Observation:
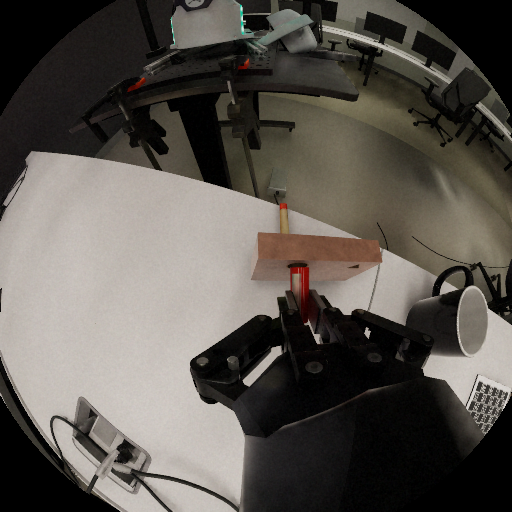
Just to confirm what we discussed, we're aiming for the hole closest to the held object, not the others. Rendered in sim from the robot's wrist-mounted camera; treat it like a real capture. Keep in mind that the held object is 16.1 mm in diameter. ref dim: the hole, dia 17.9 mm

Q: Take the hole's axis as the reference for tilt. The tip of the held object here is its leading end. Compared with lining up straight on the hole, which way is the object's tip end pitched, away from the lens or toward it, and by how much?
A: Toward the lens, 15°
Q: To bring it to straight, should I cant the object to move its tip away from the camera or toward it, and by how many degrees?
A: Tip away from the camera, 15°
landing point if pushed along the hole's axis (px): (299, 262)
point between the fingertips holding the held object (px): (298, 300)
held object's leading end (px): (299, 267)
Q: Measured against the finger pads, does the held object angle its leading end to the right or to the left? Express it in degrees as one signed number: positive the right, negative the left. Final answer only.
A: 0
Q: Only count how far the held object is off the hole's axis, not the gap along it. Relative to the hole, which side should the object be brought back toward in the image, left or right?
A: Left
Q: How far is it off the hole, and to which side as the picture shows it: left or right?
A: 2 mm to the right
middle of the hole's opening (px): (297, 265)
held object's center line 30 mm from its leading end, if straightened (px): (301, 303)
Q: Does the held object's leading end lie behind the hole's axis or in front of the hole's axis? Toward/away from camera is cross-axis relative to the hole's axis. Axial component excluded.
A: in front
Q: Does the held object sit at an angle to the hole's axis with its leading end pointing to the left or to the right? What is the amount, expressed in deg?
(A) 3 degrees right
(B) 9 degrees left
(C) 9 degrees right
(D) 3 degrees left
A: A
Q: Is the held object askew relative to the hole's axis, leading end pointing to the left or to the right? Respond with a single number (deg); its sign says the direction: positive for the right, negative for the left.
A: +3
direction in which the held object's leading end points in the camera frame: [-0.01, -1.00, 0.08]
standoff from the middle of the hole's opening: 4 mm
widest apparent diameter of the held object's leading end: 19 px
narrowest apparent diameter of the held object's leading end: 0 px
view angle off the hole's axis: 74 degrees
